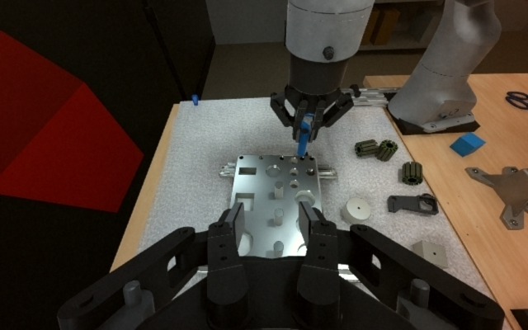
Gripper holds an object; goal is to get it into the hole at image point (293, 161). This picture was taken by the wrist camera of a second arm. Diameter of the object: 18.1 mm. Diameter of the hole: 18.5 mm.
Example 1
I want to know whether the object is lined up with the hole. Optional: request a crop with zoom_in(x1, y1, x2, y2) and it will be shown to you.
zoom_in(250, 100, 350, 200)
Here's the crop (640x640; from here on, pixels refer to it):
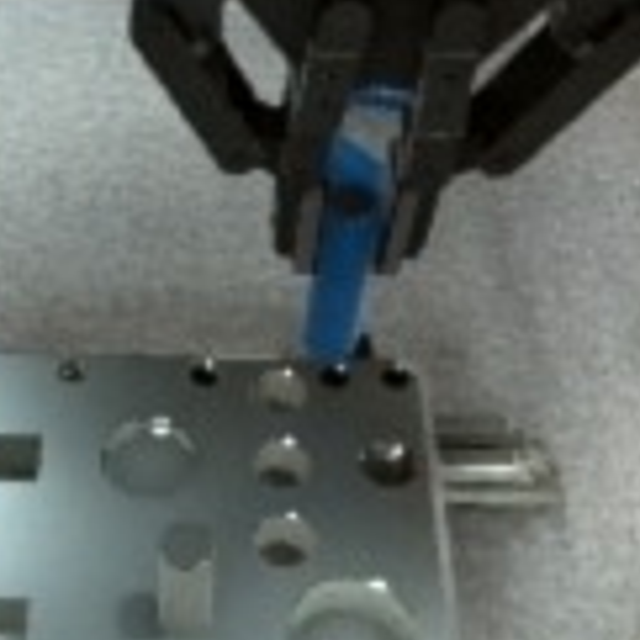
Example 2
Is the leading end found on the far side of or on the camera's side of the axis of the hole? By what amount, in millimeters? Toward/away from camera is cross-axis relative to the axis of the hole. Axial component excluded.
Can't tell exactly from this view: somewhere between 0.0 mm and 10.0 mm to the far side. I'd look again from closer, or from another side.
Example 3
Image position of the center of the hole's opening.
(278, 392)
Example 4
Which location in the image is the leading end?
(327, 340)
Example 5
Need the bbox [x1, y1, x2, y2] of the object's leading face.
[300, 319, 355, 361]
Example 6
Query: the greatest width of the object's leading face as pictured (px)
55 px
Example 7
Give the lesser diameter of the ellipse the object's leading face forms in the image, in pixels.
41 px
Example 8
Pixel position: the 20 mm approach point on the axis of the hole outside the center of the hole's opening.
(283, 356)
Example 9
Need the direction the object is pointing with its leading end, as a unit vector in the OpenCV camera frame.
[0.04, 0.60, 0.80]
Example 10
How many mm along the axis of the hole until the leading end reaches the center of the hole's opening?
Can't tell exactly at this size: roughly 0 to 44 mm. A closer look would help.
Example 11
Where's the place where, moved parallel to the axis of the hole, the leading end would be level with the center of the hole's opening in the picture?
(318, 387)
